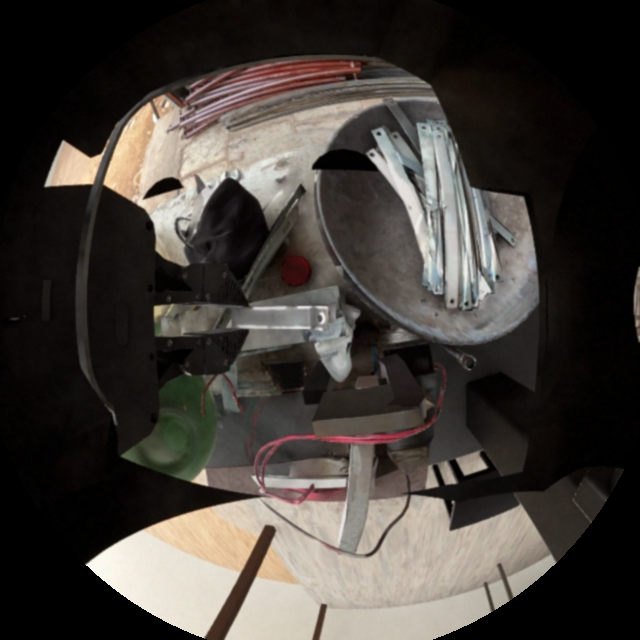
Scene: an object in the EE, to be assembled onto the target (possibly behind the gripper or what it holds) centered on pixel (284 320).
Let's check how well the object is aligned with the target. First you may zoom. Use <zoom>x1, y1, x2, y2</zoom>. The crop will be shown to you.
<zoom>200, 190, 440, 430</zoom>
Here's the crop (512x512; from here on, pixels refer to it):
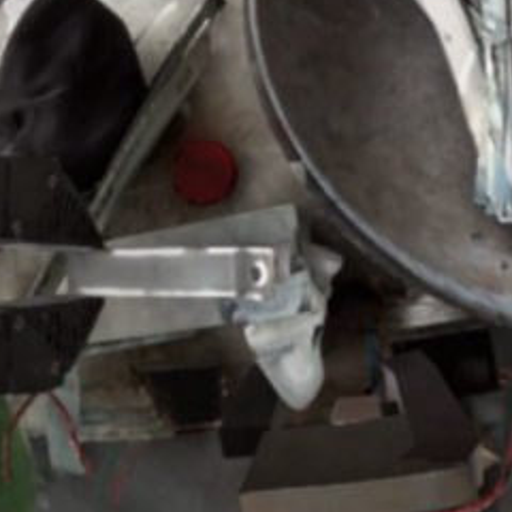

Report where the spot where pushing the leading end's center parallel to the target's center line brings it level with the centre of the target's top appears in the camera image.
(199, 262)

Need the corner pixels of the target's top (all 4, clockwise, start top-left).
(67, 249), (294, 202), (313, 311), (85, 344)

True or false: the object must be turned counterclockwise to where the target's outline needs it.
True

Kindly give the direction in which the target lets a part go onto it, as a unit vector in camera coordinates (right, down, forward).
[0.17, -0.08, 0.98]

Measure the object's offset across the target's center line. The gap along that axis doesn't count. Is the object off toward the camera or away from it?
toward

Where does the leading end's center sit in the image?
(194, 263)

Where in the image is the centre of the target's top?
(180, 278)

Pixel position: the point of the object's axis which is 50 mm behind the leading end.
(175, 271)

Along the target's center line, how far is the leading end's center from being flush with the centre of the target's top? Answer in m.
Hard to tell at this size: about 0.0000 to 0.0250 m. A closer look would help.

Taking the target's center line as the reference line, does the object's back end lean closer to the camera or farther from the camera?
closer

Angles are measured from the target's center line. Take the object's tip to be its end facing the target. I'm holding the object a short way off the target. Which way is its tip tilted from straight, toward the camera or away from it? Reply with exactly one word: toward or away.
away
